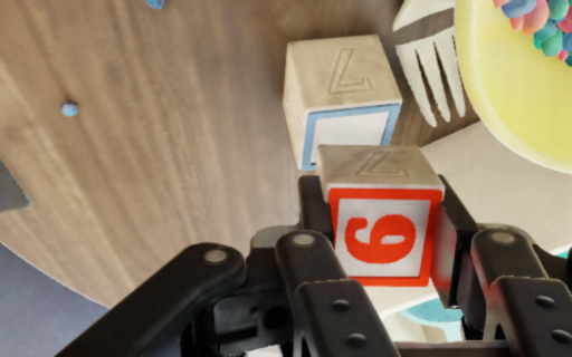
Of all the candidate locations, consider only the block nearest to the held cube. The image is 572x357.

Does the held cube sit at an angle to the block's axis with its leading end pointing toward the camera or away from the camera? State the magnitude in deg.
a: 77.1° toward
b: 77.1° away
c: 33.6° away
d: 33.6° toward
c
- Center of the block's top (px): (348, 139)
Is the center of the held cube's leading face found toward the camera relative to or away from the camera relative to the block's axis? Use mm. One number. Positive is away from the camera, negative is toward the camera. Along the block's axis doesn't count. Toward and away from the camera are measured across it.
5.1
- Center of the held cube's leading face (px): (363, 190)
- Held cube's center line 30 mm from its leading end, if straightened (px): (392, 280)
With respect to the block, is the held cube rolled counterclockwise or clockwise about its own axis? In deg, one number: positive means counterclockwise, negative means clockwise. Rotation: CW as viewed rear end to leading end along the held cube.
-2.0
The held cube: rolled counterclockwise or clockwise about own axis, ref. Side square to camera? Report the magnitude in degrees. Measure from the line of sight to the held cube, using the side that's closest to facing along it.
Clockwise, 22.3°
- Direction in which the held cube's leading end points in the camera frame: [-0.03, -0.40, 0.92]
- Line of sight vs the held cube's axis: 26.3°
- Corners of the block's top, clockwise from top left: (308, 114), (402, 104), (383, 161), (300, 172)
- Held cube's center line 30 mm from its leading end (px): (381, 239)
